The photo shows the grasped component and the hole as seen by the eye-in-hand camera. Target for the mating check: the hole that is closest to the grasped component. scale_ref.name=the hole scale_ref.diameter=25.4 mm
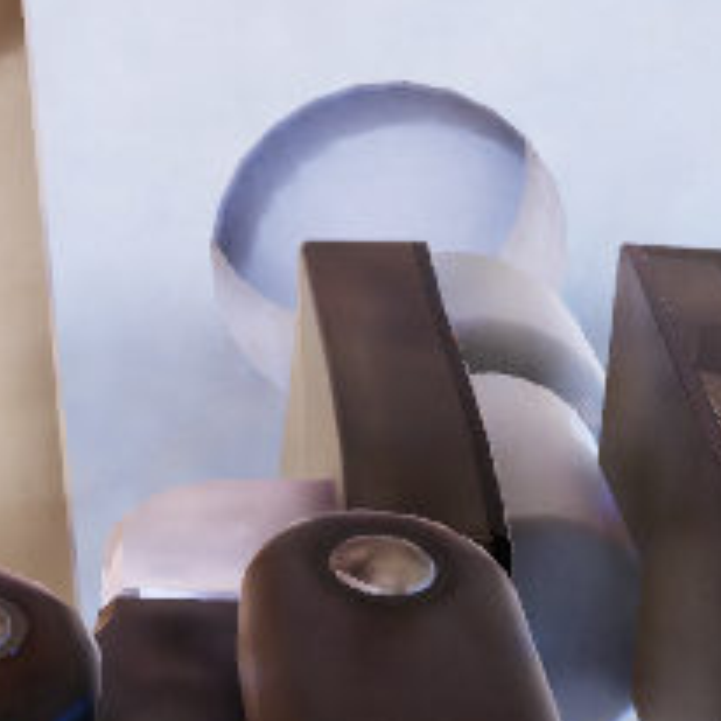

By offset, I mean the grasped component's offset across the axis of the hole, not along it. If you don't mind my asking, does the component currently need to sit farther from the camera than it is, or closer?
closer

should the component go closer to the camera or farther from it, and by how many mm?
closer to the camera, 7 mm

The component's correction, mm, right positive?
-1 mm

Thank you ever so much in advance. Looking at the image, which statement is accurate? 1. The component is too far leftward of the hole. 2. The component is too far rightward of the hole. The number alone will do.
2

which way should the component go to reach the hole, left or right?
left
